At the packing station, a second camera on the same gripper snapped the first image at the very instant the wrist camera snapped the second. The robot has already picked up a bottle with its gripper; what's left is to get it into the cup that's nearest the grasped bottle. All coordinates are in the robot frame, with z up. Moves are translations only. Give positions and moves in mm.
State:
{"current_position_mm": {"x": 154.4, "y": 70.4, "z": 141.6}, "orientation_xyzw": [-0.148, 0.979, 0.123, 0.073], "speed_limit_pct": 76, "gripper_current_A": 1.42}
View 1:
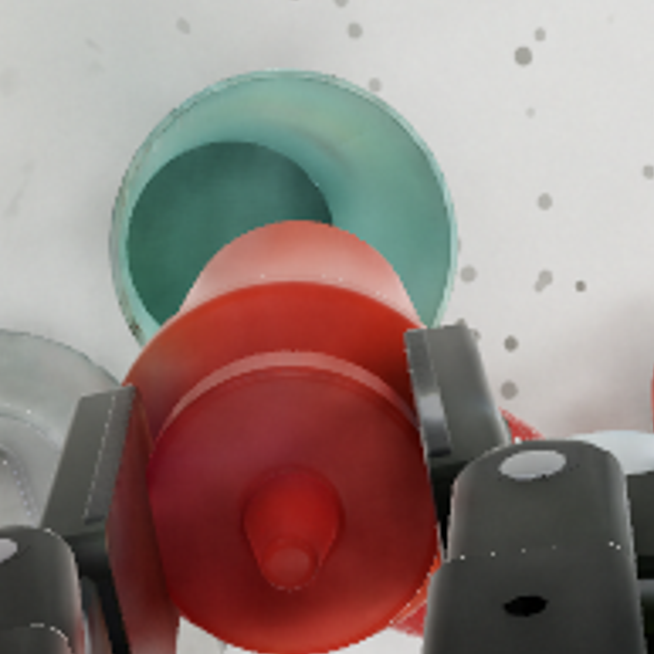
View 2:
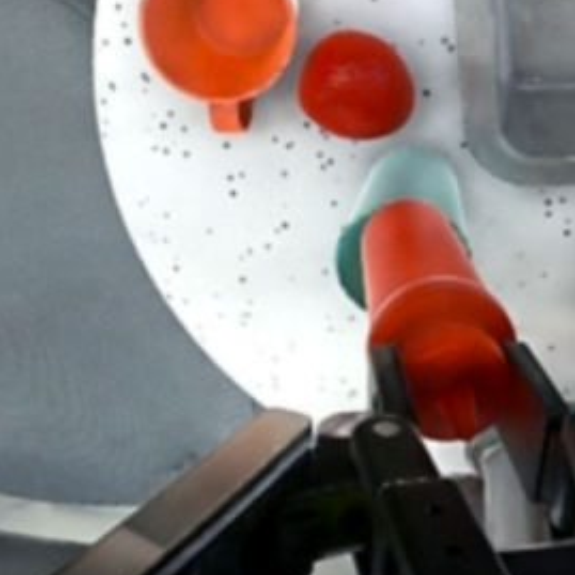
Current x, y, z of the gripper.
{"x": 154.4, "y": 70.4, "z": 141.6}
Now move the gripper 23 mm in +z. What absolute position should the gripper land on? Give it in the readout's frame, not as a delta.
{"x": 154.4, "y": 70.4, "z": 164.6}
